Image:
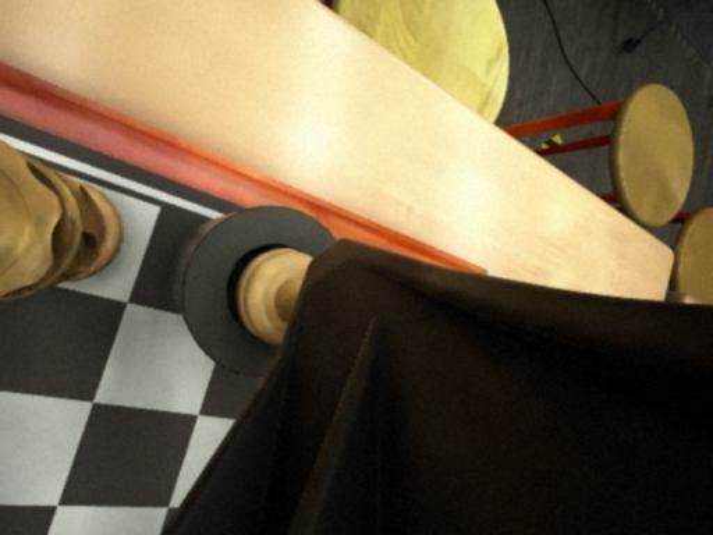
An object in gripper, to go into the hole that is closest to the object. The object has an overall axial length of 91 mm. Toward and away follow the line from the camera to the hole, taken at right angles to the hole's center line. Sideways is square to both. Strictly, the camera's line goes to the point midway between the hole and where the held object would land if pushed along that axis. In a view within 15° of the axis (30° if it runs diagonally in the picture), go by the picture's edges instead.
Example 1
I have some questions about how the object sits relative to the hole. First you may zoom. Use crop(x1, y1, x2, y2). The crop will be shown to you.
crop(170, 200, 390, 420)
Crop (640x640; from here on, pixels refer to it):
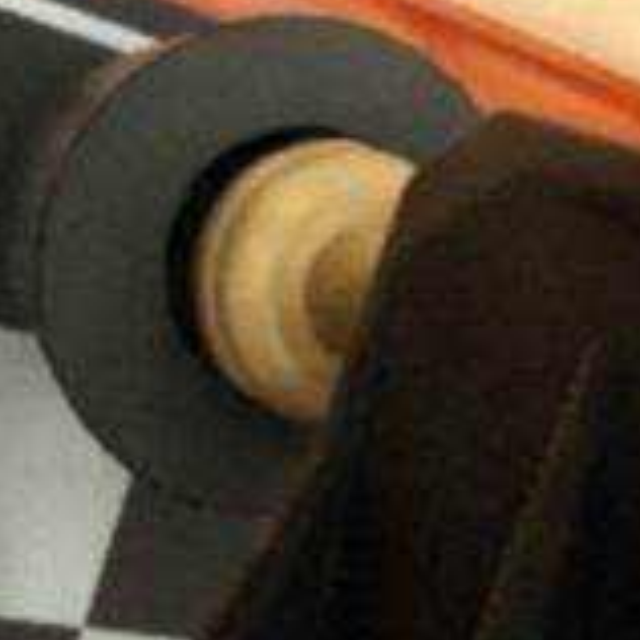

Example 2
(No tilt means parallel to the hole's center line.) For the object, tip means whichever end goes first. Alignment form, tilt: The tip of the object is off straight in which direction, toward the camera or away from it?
The tip is off straight by 5° toward the camera.

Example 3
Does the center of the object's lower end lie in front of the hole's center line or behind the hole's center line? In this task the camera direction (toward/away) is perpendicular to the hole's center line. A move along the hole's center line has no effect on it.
behind

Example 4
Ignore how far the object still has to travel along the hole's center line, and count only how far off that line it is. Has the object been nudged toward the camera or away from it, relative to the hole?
Away from it
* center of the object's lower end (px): [323, 277]
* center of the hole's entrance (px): [307, 268]
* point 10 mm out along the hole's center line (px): [335, 280]
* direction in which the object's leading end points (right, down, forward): [-0.54, -0.08, 0.84]
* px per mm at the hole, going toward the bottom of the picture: 9.1
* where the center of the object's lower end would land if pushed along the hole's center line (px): [319, 275]
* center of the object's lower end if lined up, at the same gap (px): [311, 270]
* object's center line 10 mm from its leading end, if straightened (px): [352, 289]
